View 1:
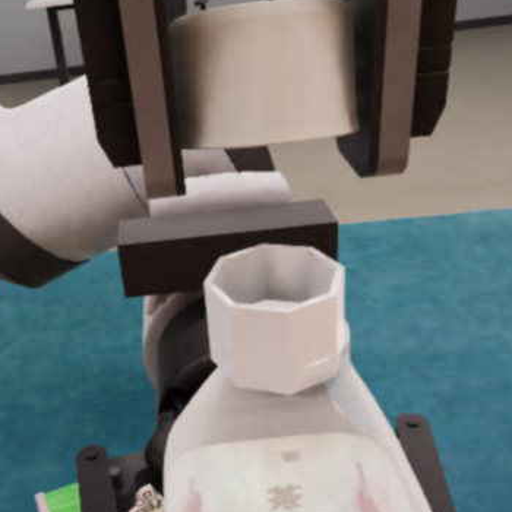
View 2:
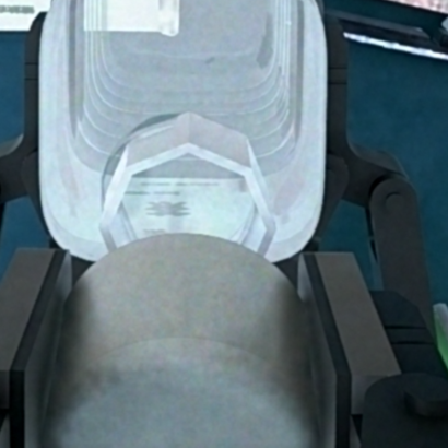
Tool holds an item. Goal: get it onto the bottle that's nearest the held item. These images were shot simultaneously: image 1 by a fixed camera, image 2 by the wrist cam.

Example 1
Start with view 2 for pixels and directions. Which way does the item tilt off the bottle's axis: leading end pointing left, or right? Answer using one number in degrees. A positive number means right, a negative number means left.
0
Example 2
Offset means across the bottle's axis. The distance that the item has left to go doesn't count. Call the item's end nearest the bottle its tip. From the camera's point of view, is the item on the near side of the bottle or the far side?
The far side.
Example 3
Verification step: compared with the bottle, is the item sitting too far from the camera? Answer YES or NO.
YES
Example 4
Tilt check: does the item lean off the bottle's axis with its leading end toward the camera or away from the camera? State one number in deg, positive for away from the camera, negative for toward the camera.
-13
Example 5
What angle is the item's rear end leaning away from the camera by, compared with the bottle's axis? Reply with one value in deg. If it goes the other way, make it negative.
13
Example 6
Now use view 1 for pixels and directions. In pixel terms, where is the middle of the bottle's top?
(274, 274)
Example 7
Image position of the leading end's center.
(265, 138)
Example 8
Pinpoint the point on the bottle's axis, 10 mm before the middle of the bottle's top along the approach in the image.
(272, 226)
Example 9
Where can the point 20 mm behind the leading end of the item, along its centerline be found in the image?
(256, 20)
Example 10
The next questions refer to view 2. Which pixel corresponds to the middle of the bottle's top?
(187, 229)
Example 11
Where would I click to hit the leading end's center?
(184, 339)
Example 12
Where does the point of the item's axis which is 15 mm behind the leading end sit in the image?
(181, 427)
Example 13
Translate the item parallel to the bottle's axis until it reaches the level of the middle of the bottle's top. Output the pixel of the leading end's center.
(186, 262)
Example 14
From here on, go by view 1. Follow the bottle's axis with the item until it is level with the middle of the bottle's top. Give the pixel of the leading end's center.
(270, 262)
